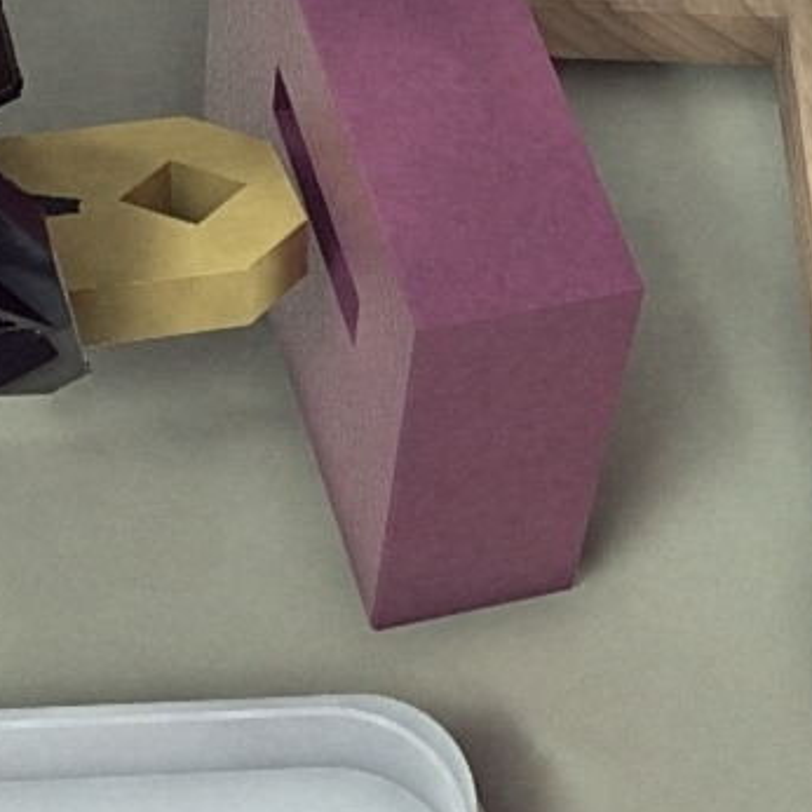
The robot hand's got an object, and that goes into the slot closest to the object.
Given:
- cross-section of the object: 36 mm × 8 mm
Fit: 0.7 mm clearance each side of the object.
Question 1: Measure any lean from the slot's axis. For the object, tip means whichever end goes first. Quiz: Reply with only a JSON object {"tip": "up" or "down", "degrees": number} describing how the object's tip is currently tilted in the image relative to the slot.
{"tip": "down", "degrees": 3}
